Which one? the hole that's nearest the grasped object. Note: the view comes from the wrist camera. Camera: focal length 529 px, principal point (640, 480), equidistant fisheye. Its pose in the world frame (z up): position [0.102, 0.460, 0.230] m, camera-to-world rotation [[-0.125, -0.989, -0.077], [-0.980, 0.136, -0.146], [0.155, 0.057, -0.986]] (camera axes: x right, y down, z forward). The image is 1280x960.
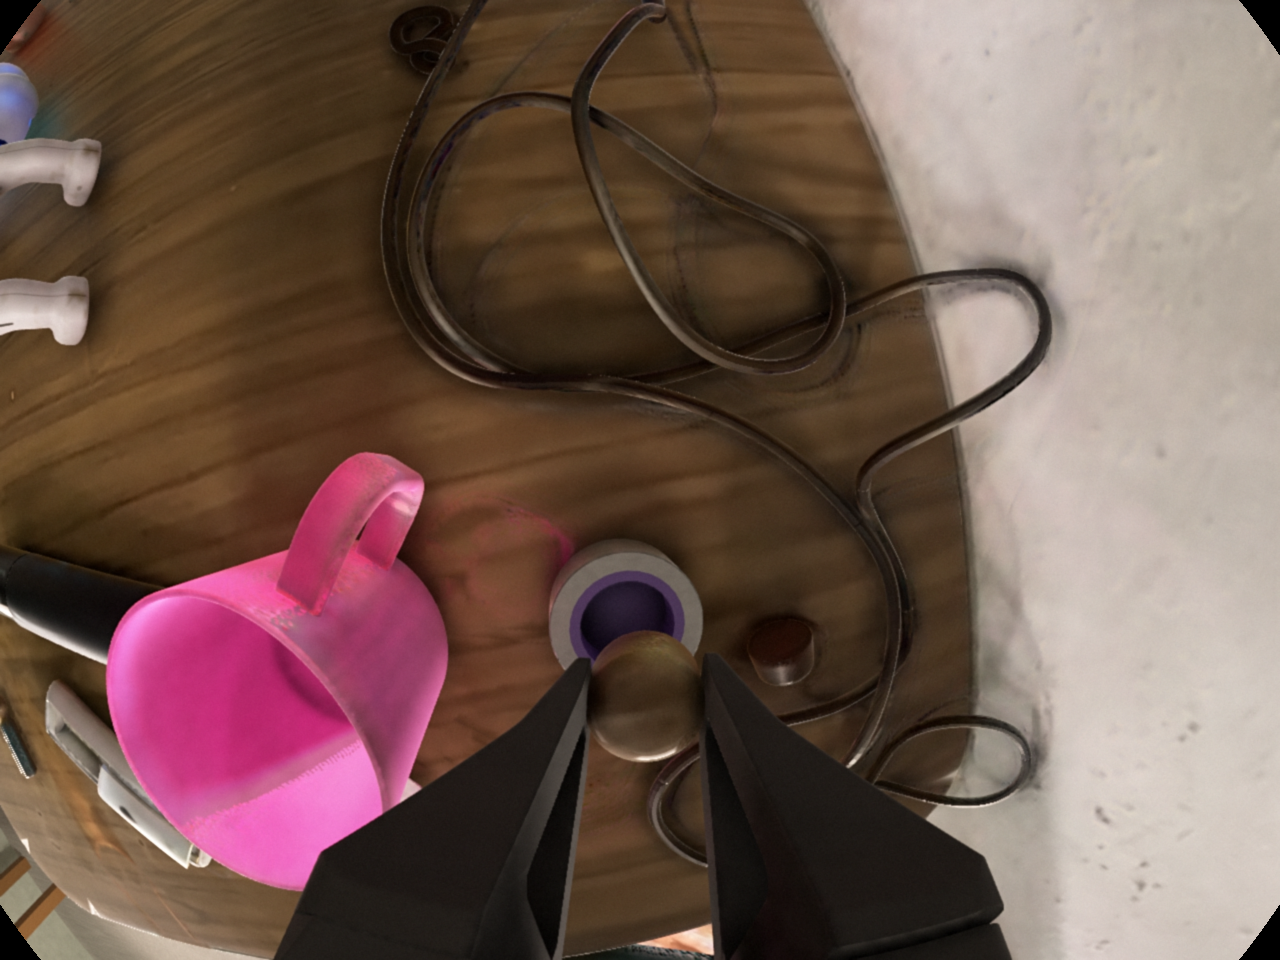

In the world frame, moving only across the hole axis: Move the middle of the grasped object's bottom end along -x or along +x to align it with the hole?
-x
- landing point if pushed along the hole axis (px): (620, 620)
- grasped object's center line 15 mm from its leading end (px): (644, 702)
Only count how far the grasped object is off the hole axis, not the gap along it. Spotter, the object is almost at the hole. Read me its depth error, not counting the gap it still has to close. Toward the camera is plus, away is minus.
+3 mm
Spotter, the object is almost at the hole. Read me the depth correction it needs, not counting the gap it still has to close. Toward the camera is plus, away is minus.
-3 mm
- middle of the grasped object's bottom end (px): (644, 682)
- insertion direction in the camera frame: [-0.15, -0.06, 0.99]
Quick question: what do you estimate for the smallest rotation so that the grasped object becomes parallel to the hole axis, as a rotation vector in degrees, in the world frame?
[8, -9, 0]
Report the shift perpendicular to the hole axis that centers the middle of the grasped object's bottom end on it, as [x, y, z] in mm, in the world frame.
[-2.9, -2.0, 0.0]
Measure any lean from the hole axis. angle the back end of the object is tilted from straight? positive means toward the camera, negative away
+11°
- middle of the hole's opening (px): (627, 627)
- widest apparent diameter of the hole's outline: 96 px
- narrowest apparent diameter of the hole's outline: 88 px
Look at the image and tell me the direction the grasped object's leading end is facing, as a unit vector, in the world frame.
[-0.16, -0.14, -0.98]
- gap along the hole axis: 48 mm
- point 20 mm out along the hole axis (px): (636, 649)
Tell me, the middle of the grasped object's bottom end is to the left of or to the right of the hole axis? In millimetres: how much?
1 mm left
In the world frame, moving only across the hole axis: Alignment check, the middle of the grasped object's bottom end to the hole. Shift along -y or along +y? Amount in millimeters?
2 mm -y
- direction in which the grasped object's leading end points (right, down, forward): [0.01, 0.08, 1.00]
